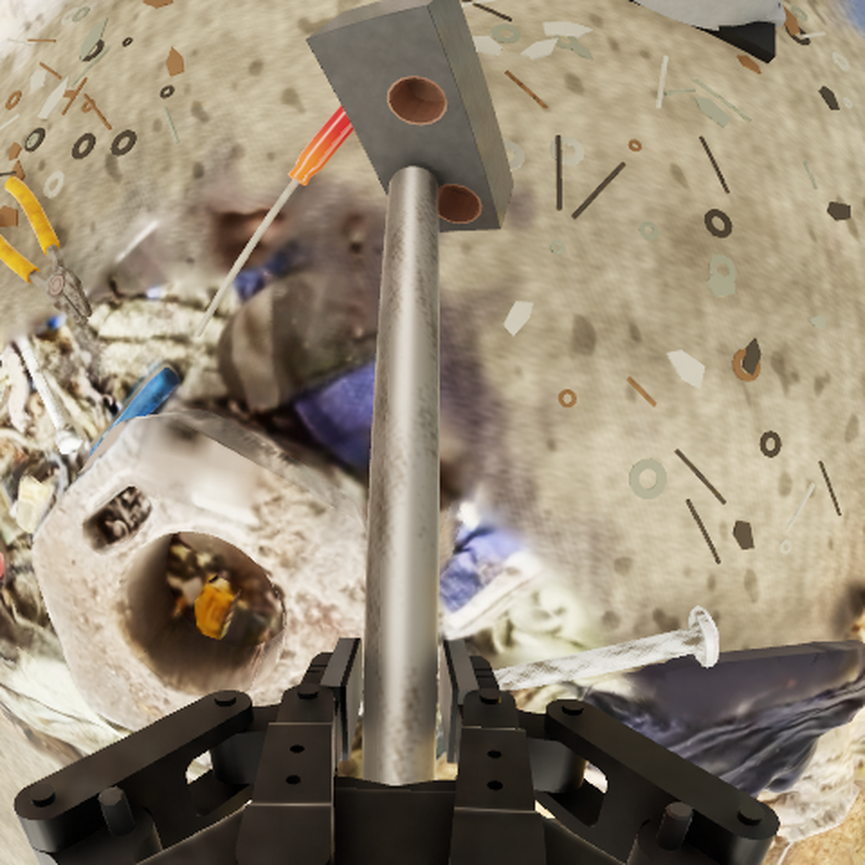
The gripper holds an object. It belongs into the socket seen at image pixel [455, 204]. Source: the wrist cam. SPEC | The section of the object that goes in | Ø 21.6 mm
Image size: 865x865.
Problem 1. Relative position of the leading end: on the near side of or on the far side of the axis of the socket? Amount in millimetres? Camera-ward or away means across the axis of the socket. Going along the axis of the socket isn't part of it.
7 mm to the near side
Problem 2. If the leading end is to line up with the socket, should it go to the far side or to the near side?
far side
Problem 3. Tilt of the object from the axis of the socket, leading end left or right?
left
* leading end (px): (413, 183)
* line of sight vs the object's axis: 37 deg
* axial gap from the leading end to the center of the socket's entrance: 6 mm
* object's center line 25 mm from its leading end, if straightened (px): (398, 213)
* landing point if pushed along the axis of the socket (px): (416, 176)
